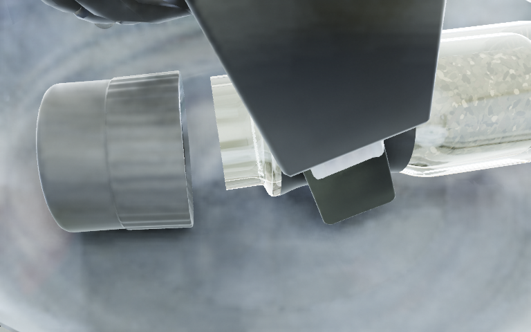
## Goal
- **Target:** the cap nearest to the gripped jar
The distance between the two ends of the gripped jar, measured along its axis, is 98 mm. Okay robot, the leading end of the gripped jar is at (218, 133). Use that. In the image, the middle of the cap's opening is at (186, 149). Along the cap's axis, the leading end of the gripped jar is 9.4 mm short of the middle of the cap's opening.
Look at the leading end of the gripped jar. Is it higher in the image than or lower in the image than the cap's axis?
Higher
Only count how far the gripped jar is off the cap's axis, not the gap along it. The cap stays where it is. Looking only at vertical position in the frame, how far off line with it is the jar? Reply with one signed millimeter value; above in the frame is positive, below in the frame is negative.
+3.7 mm
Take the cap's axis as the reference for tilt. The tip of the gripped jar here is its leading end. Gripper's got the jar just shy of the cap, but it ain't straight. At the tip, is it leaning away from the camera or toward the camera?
Away
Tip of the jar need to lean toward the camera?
Yes
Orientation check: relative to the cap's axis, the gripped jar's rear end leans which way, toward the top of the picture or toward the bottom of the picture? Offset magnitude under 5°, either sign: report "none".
none
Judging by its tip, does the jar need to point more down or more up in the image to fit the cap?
up
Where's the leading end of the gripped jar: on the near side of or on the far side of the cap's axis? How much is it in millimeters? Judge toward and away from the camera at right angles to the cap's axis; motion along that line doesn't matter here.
Can't tell exactly from this view: probably between 2.0 mm to the near side and 23.0 mm to the far side. I'd look again from closer, or from another side.
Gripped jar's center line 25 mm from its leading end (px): (301, 122)
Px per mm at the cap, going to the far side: 0.2
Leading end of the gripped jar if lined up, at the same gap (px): (219, 146)
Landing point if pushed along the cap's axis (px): (185, 136)
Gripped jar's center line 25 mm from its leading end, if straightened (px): (301, 128)
